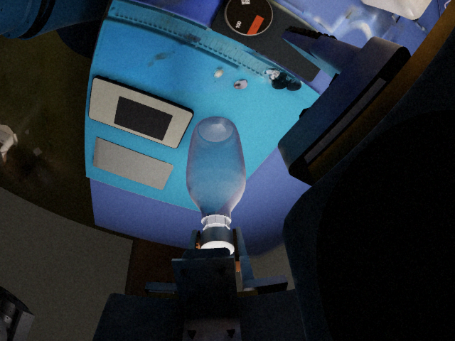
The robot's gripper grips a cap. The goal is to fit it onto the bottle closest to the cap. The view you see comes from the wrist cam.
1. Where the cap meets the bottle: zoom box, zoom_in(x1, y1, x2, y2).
zoom_in(170, 190, 270, 290)
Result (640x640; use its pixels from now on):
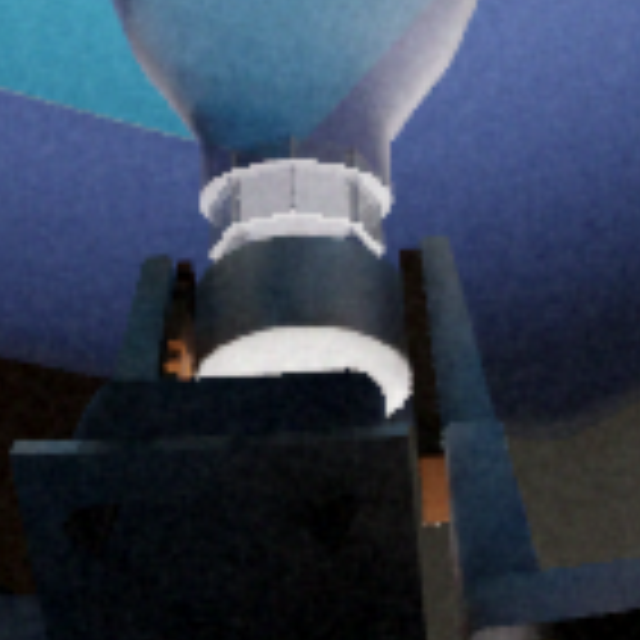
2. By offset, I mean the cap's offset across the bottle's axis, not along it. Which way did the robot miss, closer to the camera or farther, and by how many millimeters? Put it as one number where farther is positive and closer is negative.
+3 mm
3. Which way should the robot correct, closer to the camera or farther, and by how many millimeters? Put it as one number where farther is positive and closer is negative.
-3 mm
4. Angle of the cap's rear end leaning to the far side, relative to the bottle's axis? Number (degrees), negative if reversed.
-12
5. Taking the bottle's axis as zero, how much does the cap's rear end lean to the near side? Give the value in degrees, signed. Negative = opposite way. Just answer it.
12
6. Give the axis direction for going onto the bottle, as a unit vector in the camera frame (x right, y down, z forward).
[-0.05, -0.72, 0.69]
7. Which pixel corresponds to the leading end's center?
(300, 295)
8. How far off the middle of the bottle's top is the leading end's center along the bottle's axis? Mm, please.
5 mm
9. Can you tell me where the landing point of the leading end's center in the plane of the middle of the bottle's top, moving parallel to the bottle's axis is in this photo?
(300, 264)
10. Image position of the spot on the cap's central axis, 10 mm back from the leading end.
(302, 352)
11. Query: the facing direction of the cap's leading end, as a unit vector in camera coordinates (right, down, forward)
[-0.05, -0.56, 0.82]
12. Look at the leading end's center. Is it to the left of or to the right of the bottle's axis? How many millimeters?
0 mm
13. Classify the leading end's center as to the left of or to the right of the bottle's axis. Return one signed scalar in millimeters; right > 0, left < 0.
0
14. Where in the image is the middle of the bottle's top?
(296, 253)
